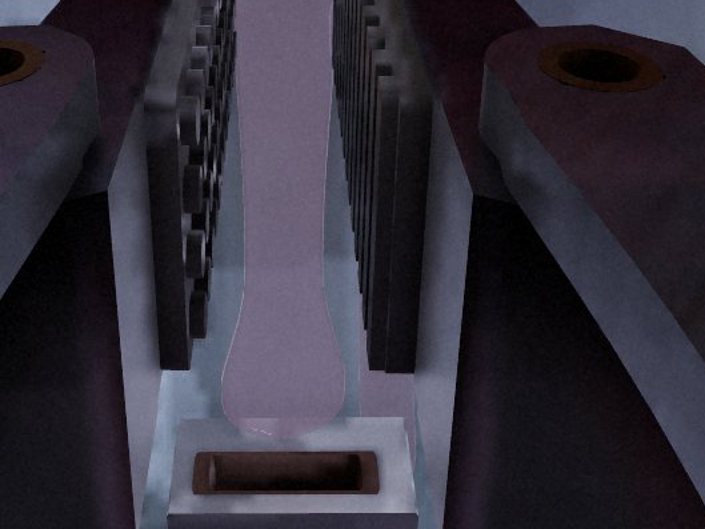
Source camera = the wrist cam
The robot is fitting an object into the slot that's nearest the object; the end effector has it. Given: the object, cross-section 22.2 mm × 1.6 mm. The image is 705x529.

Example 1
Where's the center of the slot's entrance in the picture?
(285, 472)
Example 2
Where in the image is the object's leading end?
(283, 435)
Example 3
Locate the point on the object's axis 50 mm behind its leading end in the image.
(283, 276)
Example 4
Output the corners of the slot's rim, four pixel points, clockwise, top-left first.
(210, 455), (360, 454), (363, 490), (208, 490)
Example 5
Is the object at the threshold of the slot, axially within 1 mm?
Yes
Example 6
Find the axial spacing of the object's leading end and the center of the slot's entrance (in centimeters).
0.1 cm
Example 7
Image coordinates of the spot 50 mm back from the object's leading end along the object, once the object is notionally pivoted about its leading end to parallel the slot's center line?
(274, 229)
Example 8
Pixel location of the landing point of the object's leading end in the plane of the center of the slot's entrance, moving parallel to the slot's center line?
(283, 437)
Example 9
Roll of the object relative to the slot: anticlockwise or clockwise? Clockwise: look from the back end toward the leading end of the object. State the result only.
Anticlockwise
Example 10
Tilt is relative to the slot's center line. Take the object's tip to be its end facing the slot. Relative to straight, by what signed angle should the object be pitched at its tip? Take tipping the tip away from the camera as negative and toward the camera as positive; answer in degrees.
+11.6°
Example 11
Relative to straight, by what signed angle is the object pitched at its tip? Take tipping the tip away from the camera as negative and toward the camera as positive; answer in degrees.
-11.6°
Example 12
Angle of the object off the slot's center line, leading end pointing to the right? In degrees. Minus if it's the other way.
-1.3
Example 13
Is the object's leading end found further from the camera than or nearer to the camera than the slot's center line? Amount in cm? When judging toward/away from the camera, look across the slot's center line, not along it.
Further, 0.7 cm
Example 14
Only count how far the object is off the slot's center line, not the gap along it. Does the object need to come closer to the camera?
Yes.
